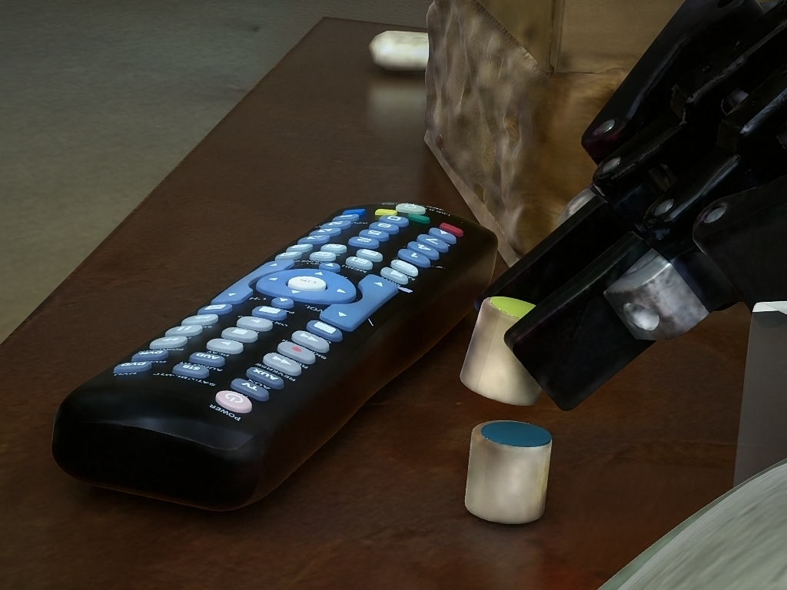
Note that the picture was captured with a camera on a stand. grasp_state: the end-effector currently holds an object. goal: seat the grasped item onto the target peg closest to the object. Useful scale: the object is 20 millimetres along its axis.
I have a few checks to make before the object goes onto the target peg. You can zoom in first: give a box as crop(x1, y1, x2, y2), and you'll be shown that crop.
crop(340, 240, 580, 480)
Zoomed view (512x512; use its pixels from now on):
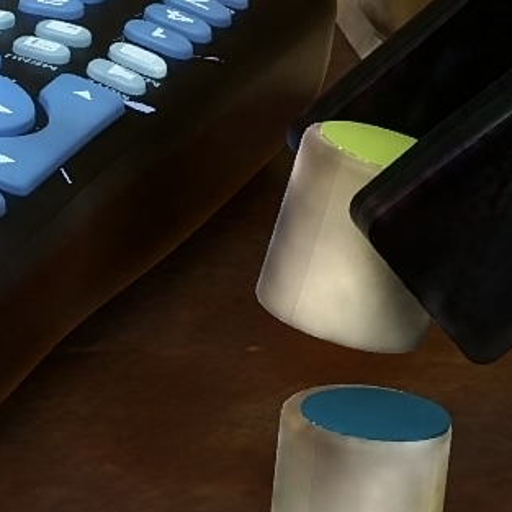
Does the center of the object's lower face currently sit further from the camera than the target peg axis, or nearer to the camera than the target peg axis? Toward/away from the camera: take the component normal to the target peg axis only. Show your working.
Bottom at (338, 321), target peg at (367, 409)
Gap along the axis ≈ 10.7 mm
Pushed straight on, it lands at (328, 417)
Its miss has a component of 11.3 px nearer to the camera
Scale that way ≈ 3.26 px/mm
Offset = 11.3 / 3.26 = 3.5 mm
So: Nearer
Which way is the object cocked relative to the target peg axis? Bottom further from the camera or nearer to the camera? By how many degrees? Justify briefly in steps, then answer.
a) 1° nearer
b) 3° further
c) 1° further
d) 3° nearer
Bottom at (338, 321)
10 mm back along its center line: (365, 233)
If it were straight, that would be at (347, 231)
The difference has a component of 1.6 px further from the camera
At about 2.99 px/mm, that's 1.6 / 2.99 = 0.5 mm
Its back end leans asin(0.5 / 10) = 3° that way, so its bottom points nearer to the camera
So: d
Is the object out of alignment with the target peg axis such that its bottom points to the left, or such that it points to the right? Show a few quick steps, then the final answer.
Bottom at (338, 321)
10 mm back along its center line: (365, 233)
If it were straight, that would be at (347, 231)
The difference has a component of 18.3 px to the right
At about 9.61 px/mm, that's 18.3 / 9.61 = 1.9 mm
Its back end leans asin(1.9 / 10) = 11° that way, so its bottom points to the left
So: Left
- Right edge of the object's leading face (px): (422, 346)
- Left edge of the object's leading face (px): (253, 296)
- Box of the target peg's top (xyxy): [282, 380, 452, 440]
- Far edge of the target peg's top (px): (369, 380)
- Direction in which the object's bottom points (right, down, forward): [-0.28, 0.93, 0.25]
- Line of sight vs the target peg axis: 70°
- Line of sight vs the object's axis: 74°
